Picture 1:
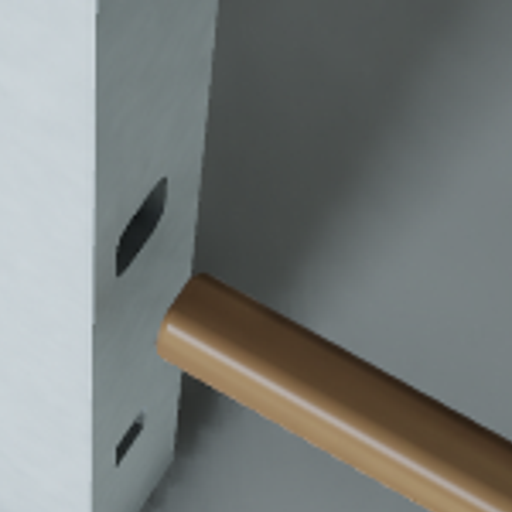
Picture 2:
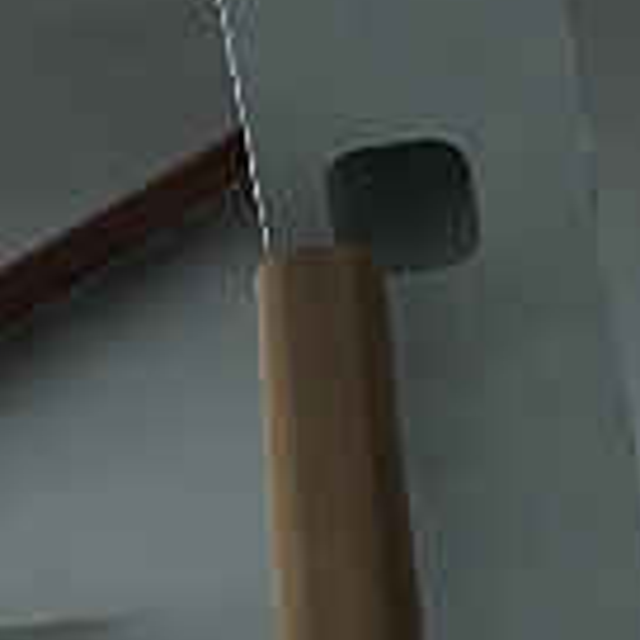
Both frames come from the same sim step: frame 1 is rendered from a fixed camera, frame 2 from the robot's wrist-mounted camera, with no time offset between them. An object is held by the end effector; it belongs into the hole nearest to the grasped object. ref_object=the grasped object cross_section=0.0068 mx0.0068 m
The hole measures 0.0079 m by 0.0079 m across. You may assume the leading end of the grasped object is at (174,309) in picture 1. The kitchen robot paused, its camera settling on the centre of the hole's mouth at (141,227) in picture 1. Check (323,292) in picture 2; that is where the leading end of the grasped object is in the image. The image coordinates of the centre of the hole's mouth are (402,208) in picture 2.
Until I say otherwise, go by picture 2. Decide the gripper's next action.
Swing the object's rear end 4° nearer to the camera, pivoting on its leading end. Twist it 2° anticlockwise, as seen from its rear end. Shift the object 4.5 mm to the right and 1.6 mm nearer to the camera. Then slide it straight in.
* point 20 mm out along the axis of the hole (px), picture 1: (358,343)
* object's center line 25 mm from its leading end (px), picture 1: (452,466)
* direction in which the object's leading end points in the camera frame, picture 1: [-0.84, -0.49, 0.25]
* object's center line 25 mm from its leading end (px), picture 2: (347,580)
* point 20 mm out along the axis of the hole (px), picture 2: (416,398)
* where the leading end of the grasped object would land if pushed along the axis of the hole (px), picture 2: (321,238)
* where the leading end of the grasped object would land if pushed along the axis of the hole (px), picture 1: (111,275)
